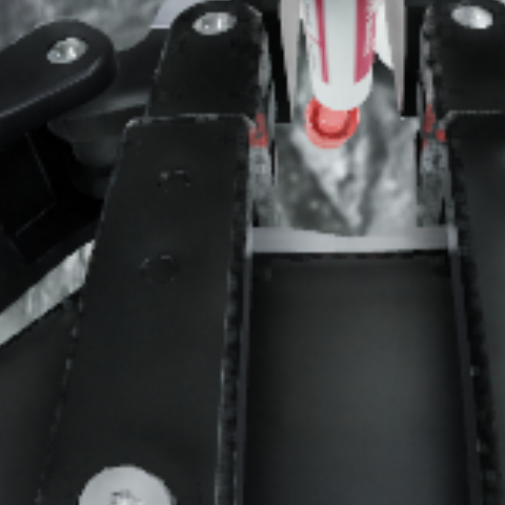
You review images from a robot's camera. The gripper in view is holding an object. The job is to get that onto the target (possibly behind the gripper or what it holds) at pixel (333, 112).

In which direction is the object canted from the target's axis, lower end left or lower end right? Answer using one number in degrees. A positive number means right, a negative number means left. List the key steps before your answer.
Lower end at (341, 84)
30 mm back along its center line: (340, 38)
If it were straight, that would be at (352, 53)
The difference has a component of 11.3 px left
At about 4.01 px/mm, that's 11.3 / 4.01 = 2.8 mm
Its top leans asin(2.8 / 30) = 5° that way, so its lower end points right
=> 5
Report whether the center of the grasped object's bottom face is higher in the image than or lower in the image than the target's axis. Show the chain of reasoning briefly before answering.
Lower end at (341, 84), target at (333, 112)
Gap along the axis ≈ 29.4 mm
Pushed straight on, it lands at (333, 106)
Its miss has a component of 6.4 px up in the image
Scale that way ≈ 2.86 px/mm
Offset = 6.4 / 2.86 = 2.2 mm
=> Higher
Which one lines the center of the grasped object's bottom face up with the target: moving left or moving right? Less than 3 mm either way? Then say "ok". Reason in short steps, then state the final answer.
Lower end at (341, 84), target at (333, 112)
Gap along the axis ≈ 29.4 mm
Pushed straight on, it lands at (333, 106)
Its miss has a component of 0.2 px right
Scale that way ≈ 2.96 px/mm
Offset = 0.2 / 2.96 = 0.1 mm
=> ok
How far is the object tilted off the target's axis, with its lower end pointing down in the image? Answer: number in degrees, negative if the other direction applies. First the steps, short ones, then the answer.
Lower end at (341, 84)
30 mm back along its center line: (340, 38)
If it were straight, that would be at (352, 53)
The difference has a component of 15.8 px up in the image
At about 3.81 px/mm, that's 15.8 / 3.81 = 4.1 mm
Its top leans asin(4.1 / 30) = 8° that way, so its lower end points down in the image
=> 8
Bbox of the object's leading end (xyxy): [312, 58, 370, 111]
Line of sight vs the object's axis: 23°
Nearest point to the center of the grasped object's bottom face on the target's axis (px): (341, 91)
